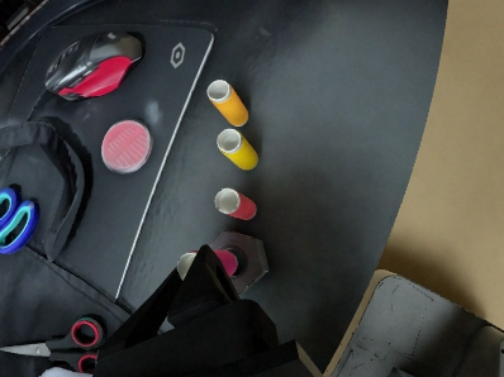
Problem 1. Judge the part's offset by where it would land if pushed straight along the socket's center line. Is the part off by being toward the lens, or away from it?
Toward the lens, 2.0 mm.

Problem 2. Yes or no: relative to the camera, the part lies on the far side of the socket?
No
